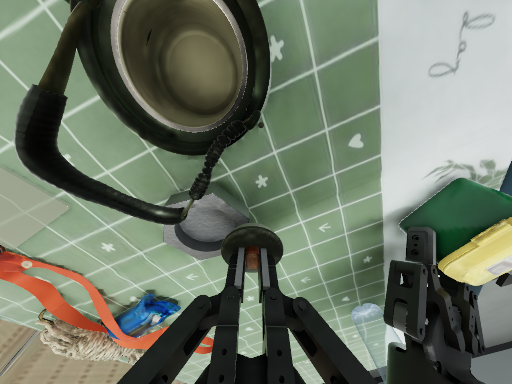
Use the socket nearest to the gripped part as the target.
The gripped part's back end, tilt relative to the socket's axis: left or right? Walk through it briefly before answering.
Leading end at [252, 241]
20 mm back along its center line: [252, 257]
If it were straight, that would be at [254, 258]
The difference has a component of 2.0 px left
At about 1.09 px/mm, that's 2.0 / 1.09 = 1.8 mm
Its back end leans asin(1.8 / 20) = 5° that way, so its leading end points right
Final answer: Left

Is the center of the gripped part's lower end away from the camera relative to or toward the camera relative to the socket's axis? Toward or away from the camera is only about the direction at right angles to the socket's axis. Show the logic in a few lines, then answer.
Leading end at [252, 241], socket at [205, 231]
Gap along the axis ≈ 10.4 mm
Pushed straight in, it lands at [251, 234]
Its miss has a component of 2.1 px away from the camera
Scale that way ≈ 0.72 px/mm
Offset = 2.1 / 0.72 = 2.9 mm
Final answer: Away

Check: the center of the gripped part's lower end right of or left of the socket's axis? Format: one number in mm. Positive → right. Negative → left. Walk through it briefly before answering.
Leading end at [252, 241], socket at [205, 231]
Gap along the axis ≈ 10.4 mm
Pushed straight in, it lands at [251, 234]
Its miss has a component of 45.9 px right
Scale that way ≈ 0.97 px/mm
Offset = 45.9 / 0.97 = 47.3 mm
Final answer: 47.3
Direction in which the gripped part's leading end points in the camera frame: [-0.01, -0.48, 0.88]
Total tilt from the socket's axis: 5 deg
